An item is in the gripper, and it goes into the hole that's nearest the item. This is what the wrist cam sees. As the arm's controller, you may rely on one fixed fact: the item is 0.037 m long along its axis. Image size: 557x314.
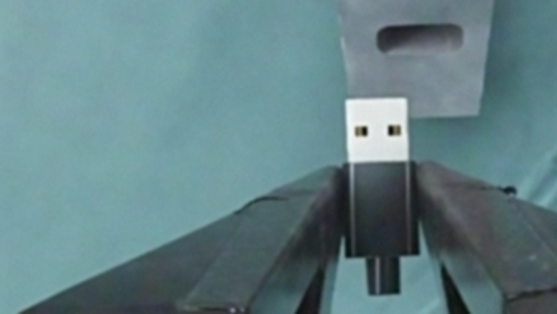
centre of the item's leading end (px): [376, 101]
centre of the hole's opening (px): [420, 39]
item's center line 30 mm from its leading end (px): [382, 258]
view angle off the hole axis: 54.9 degrees
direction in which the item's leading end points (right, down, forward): [-0.04, -1.00, 0.07]
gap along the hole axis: 14 mm
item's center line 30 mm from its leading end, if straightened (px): [382, 247]
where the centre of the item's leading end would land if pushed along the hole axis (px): [374, 41]
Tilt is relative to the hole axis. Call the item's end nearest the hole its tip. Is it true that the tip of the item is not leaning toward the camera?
No
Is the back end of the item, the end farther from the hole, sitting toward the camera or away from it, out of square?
Away from it
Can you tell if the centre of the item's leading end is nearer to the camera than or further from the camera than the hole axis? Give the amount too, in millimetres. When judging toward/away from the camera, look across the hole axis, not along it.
0 mm
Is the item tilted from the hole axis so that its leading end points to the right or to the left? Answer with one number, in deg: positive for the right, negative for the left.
0.6
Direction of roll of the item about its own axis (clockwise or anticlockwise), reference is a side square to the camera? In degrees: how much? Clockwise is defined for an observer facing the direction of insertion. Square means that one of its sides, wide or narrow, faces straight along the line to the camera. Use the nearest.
0.0 degrees
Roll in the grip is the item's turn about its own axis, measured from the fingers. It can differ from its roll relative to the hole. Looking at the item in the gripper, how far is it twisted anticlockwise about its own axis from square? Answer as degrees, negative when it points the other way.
-1.5
